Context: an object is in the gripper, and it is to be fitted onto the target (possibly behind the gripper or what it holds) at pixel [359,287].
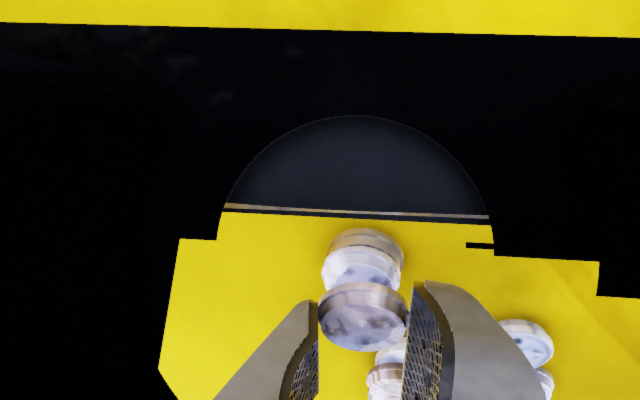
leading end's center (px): [363, 309]
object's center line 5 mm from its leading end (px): [362, 324]
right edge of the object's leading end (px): [409, 313]
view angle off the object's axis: 54.3°
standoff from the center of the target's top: 18 mm
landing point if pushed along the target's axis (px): [368, 262]
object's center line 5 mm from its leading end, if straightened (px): [361, 324]
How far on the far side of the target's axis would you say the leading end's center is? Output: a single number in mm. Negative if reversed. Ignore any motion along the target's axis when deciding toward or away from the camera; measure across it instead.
-12
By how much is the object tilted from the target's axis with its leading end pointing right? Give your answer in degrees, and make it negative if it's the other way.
-3.1
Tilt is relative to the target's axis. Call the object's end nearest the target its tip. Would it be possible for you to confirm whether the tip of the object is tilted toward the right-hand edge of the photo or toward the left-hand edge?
It is tilted toward the left-hand edge.
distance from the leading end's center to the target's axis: 12 mm
